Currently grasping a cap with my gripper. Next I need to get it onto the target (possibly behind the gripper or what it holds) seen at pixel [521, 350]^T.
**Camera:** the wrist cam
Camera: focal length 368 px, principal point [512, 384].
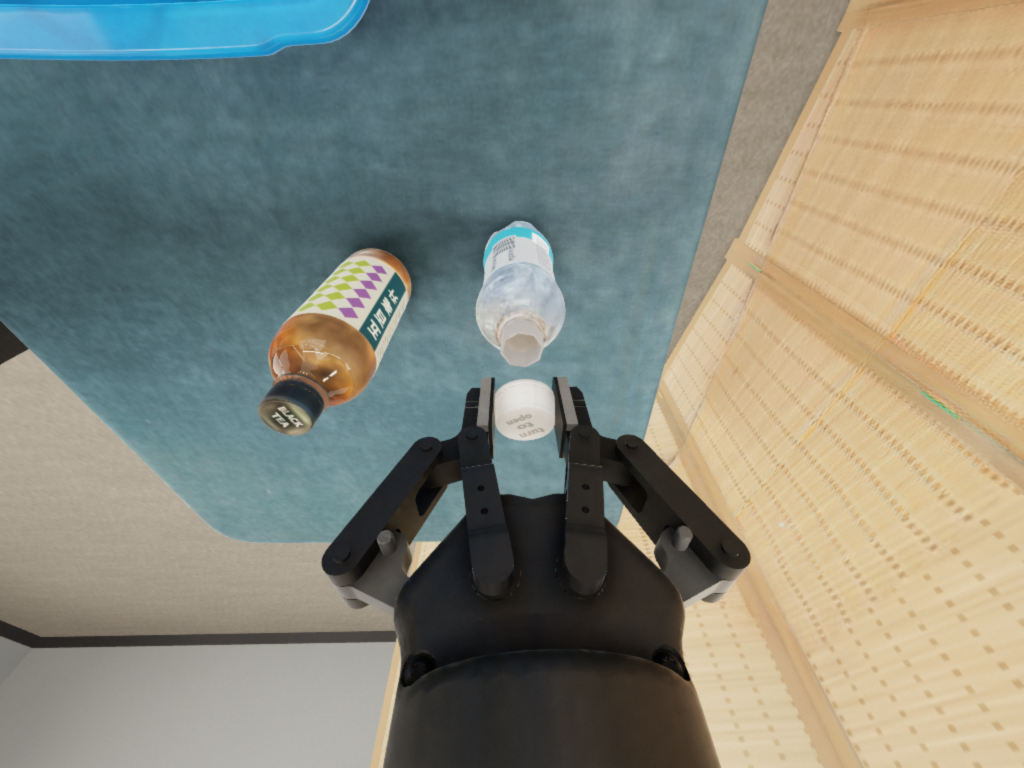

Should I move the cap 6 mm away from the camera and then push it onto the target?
Not yet. That move goes the wrong way. Tilt the cap's back end 11° toward the camera, pivoting on its leading end. Shift the cap 6 mm toward the camera. Then guide it straight on.
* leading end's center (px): [524, 398]
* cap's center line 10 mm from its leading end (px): [524, 414]
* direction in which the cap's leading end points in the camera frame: [-0.02, -0.76, 0.65]
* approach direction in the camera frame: [0.00, -0.63, 0.78]
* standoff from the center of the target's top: 36 mm
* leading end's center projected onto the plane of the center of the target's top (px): [522, 358]
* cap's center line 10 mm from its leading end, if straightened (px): [524, 411]
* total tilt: 11°
